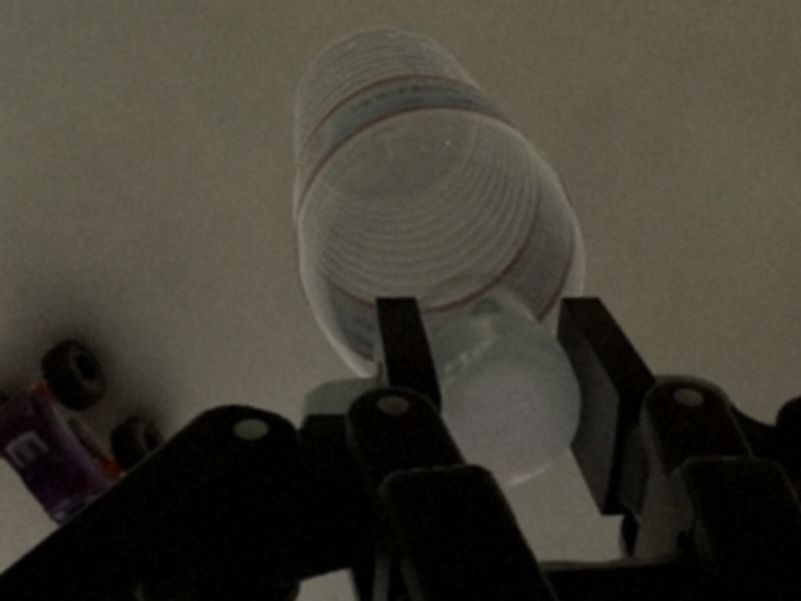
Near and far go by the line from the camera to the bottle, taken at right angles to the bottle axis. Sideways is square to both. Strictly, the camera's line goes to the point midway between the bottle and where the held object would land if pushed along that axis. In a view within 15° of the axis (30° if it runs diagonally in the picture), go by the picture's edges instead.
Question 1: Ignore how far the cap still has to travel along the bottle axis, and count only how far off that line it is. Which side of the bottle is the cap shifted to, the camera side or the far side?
The far side, 2 mm.
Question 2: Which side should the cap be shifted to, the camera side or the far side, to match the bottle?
The camera side, 2 mm.
